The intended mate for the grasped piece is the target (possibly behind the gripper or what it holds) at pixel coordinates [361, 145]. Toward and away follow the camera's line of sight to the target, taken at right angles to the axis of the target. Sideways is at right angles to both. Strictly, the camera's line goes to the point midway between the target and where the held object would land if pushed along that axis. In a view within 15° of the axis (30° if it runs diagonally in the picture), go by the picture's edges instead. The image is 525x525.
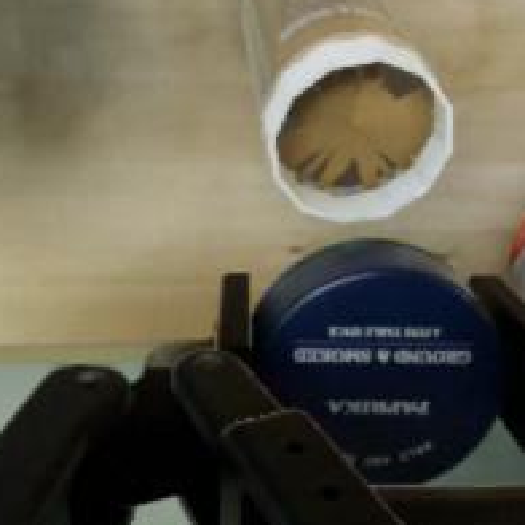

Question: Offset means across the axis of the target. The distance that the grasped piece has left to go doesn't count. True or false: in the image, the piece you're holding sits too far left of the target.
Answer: True
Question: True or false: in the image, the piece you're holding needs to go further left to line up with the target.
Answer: False
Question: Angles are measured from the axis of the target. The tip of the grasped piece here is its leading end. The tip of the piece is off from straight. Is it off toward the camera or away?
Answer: away
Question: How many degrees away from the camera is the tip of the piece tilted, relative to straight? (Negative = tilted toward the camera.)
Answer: 16°
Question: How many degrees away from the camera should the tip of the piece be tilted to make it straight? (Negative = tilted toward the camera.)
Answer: -16°
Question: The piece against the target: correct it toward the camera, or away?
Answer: toward the camera
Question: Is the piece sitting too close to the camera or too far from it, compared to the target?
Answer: Too far
